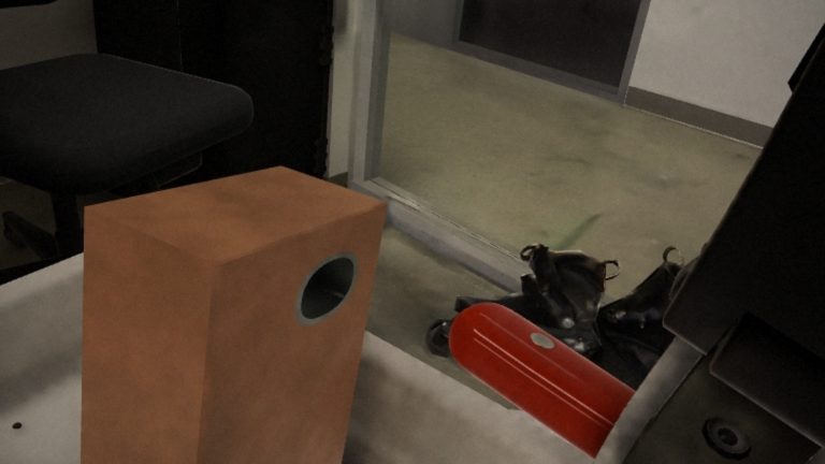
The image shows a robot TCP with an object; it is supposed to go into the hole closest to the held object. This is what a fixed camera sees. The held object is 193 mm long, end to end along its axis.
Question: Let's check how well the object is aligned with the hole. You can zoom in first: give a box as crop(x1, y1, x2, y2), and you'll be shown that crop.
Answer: crop(190, 14, 640, 464)
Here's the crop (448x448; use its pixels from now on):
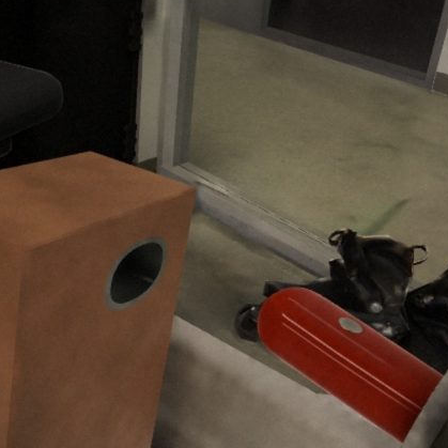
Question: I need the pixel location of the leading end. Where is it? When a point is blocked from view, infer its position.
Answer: [267, 303]
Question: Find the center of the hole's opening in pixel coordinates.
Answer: [138, 272]
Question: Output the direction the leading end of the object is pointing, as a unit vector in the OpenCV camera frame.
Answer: [-0.75, -0.47, 0.46]
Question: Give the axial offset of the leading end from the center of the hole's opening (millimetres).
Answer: 29
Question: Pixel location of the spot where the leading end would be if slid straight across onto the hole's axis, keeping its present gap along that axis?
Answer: [259, 323]
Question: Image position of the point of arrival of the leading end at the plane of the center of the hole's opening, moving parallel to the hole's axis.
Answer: [145, 254]
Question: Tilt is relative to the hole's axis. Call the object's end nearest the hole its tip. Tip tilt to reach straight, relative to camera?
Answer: 3° toward the camera.
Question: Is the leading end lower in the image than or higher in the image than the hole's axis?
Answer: higher
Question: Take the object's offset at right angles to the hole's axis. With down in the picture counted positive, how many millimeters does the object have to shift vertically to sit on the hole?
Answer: 4 mm
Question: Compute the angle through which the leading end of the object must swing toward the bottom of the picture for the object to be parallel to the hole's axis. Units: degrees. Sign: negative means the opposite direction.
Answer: 11
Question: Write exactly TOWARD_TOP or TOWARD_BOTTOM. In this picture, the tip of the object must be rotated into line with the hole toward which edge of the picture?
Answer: TOWARD_BOTTOM
